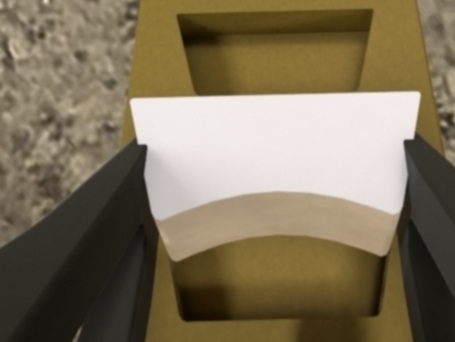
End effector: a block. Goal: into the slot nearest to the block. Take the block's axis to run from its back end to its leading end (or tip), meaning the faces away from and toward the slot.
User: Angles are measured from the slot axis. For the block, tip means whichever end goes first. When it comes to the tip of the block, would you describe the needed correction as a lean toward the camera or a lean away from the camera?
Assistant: Away
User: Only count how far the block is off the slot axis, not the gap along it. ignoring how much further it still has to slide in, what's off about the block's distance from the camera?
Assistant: it's too far
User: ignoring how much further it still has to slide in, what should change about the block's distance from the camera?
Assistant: make it closer
